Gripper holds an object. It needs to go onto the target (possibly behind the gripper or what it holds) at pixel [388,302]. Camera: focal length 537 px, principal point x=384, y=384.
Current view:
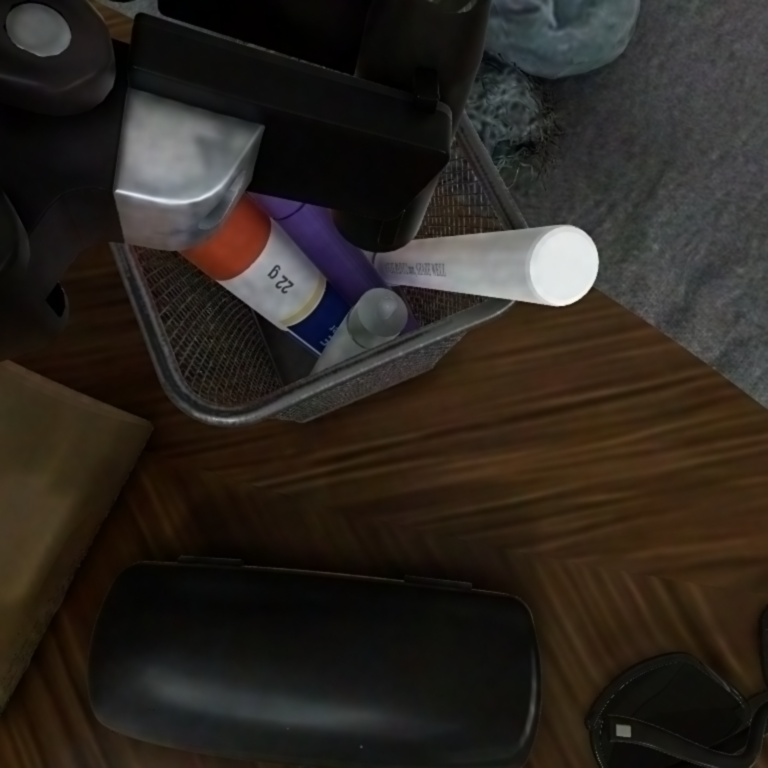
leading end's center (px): x=376, y=211
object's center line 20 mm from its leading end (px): x=394, y=145
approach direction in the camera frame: [0.03, 0.23, 0.97]
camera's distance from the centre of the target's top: 14.0 cm
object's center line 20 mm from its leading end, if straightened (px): x=370, y=145
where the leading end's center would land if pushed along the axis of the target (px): x=381, y=280
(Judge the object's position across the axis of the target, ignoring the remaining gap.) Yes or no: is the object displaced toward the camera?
No
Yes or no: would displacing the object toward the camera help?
Yes
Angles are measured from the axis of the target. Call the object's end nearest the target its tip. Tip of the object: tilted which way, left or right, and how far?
11° to the left
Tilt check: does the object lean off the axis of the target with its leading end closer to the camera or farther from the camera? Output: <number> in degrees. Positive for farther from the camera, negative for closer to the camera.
0
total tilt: 11°
